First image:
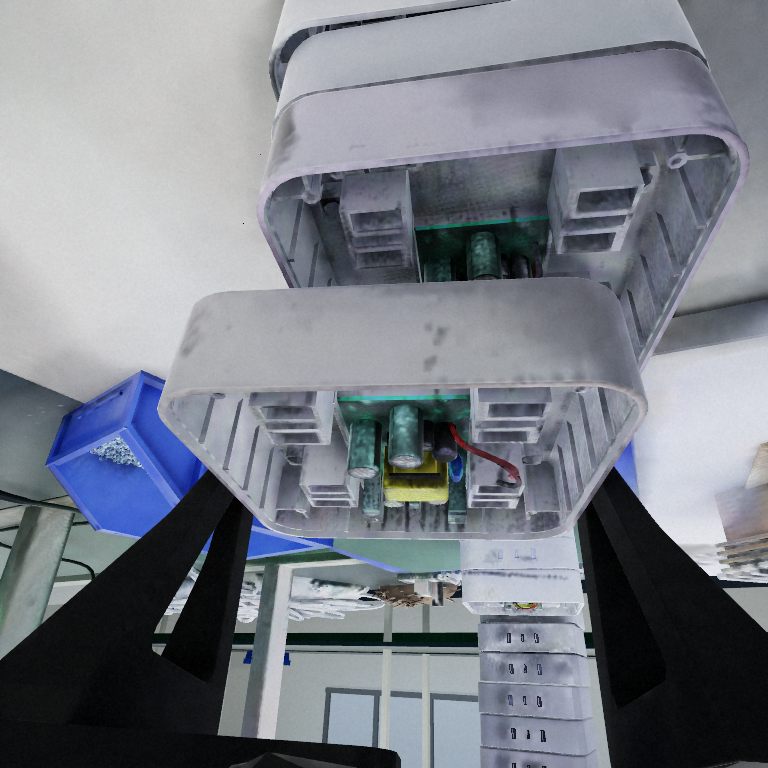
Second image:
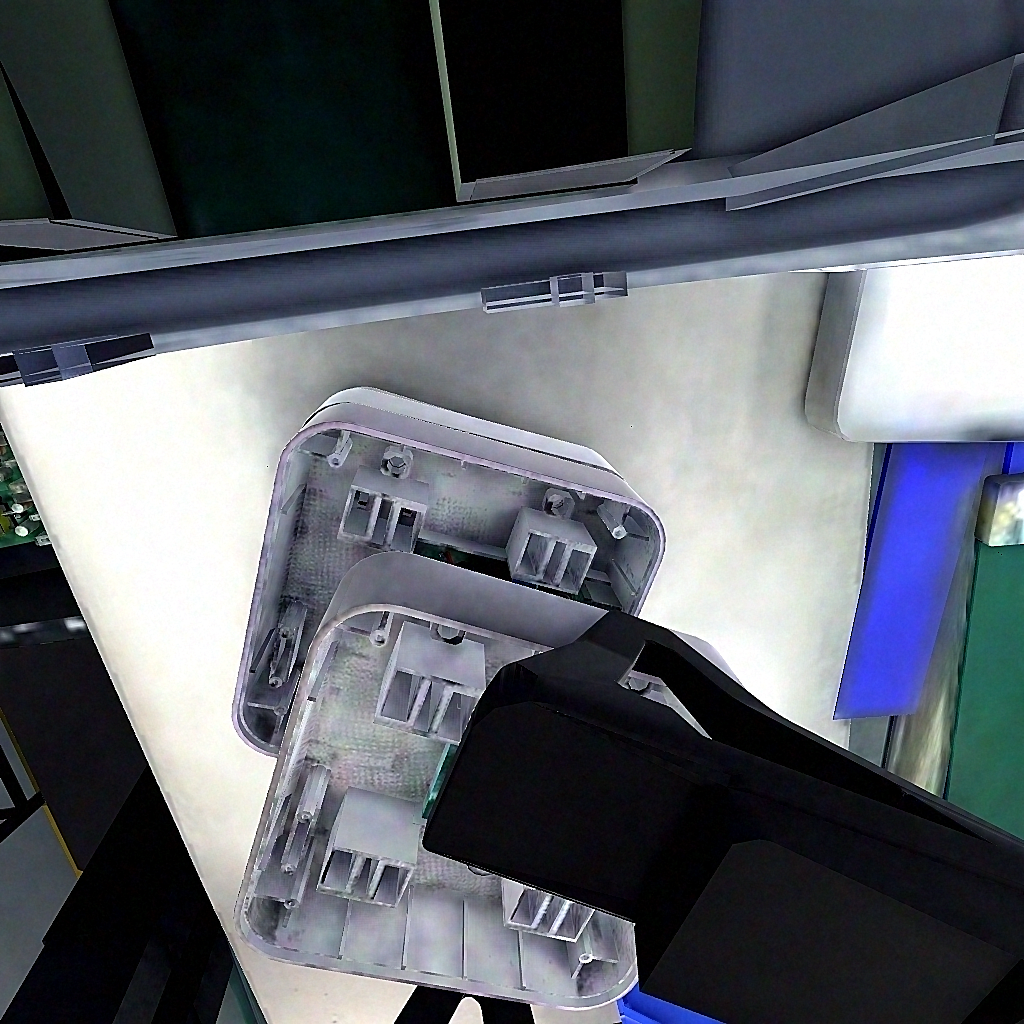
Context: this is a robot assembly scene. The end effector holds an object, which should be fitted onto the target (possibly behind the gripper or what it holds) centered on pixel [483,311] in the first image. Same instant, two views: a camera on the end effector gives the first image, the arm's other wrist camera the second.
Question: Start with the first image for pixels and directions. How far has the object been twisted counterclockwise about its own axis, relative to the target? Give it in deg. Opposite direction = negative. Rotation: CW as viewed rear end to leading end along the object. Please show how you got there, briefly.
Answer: Across its leading end, its midline runs from (242, 404) to (583, 398)
Matched to the target, that would run from (245, 408) to (585, 394)
So it's rolled about 3° clockwise
So: -3
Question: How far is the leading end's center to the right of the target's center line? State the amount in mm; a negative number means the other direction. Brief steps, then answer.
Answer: Leading end at (406, 401), target at (483, 311)
Gap along the axis ≈ 15.7 mm
Pushed straight on, it lands at (407, 353)
Its miss has a component of 76.7 px left
Scale that way ≈ 3.73 px/mm
Offset = 76.7 / 3.73 = 20.6 mm
So: -20.6
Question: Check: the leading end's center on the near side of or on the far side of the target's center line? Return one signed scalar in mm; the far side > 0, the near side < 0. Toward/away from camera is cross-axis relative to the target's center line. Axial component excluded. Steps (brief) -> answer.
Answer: The first image: leading end at (406, 401), target at (483, 311)
The second image: leading end at (492, 756), target at (445, 635)
Let g be the gap along the axis, d the offset away from the first image's camera, and s the offset to the right in the first image
s ≈ -20.6 mm
In the first image it looks 22.2 mm out along the axis: 0.8 g + 0.6 d + 0.06 s = 22.2
In the second image it looks 10.7 mm across the axis (right is positive): 0.95 d + 0.32 s = 10.7
Solving: g = 15.6 mm, d = 18.2 mm
So: 18.2
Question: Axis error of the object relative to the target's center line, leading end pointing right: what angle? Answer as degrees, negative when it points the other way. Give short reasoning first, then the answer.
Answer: Leading end at (406, 401)
20 mm back along its center line: (405, 470)
If it were straight, that would be at (405, 471)
The difference has a component of 0.0 px left
At about 3.95 px/mm, that's 0.0 / 3.95 = 0.0 mm
Its rear end leans asin(0.0 / 20) = 0° that way
So: 0
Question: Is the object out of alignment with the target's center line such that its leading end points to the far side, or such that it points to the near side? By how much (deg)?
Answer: 3° to the far side
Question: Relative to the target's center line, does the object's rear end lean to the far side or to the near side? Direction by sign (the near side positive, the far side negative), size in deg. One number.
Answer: 3
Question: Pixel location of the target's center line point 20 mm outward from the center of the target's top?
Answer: (488, 380)
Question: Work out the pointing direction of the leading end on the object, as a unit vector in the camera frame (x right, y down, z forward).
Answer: [0.04, -0.85, 0.53]
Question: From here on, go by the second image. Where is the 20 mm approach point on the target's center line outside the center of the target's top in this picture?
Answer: (446, 683)
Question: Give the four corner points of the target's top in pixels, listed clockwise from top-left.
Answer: (285, 404), (684, 510), (562, 802), (221, 752)
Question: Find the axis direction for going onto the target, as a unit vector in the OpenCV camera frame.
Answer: [-0.11, -0.35, 0.93]
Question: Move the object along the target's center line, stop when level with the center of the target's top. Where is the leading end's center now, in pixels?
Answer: (487, 714)
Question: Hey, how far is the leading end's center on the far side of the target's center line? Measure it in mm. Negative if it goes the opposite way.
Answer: 25.8
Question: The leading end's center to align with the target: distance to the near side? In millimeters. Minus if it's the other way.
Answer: 25.8
